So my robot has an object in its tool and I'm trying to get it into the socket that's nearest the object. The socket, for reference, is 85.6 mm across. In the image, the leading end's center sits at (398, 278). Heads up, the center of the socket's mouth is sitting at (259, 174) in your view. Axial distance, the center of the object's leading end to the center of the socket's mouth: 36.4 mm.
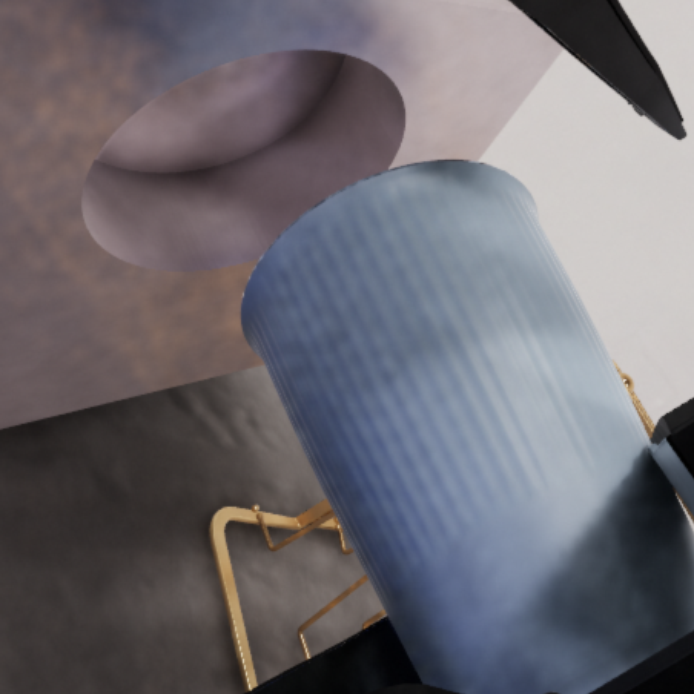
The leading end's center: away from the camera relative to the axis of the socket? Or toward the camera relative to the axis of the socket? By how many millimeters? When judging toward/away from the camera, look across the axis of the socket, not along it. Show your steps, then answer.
Leading end at (398, 278), socket at (259, 174)
Gap along the axis ≈ 36.4 mm
Pushed straight in, it lands at (342, 176)
Its miss has a component of 37.8 px away from the camera
Scale that way ≈ 1.99 px/mm
Offset = 37.8 / 1.99 = 19.0 mm
So: Away, 19.0 mm

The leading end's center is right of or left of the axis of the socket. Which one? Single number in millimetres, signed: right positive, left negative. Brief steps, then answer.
Leading end at (398, 278), socket at (259, 174)
Gap along the axis ≈ 36.4 mm
Pushed straight in, it lands at (342, 176)
Its miss has a component of 72.4 px right
Scale that way ≈ 3.66 px/mm
Offset = 72.4 / 3.66 = 19.8 mm
So: 19.8

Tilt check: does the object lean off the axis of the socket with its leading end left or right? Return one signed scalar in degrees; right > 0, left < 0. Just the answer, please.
3

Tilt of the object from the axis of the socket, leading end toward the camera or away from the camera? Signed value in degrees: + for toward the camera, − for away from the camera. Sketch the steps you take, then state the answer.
If it were straight, the object would be seen about 68° from end-on
It's seen about 55° from end-on
Its rear end leans 68 - 55 = 13° toward the camera, so its leading end points away from the camera
So: -13

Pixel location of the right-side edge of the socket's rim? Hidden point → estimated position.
(404, 104)

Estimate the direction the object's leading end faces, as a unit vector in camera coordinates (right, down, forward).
[-0.42, -0.71, 0.56]

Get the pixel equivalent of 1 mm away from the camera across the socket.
2.2

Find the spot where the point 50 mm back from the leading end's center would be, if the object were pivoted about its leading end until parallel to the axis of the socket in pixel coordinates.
(488, 442)
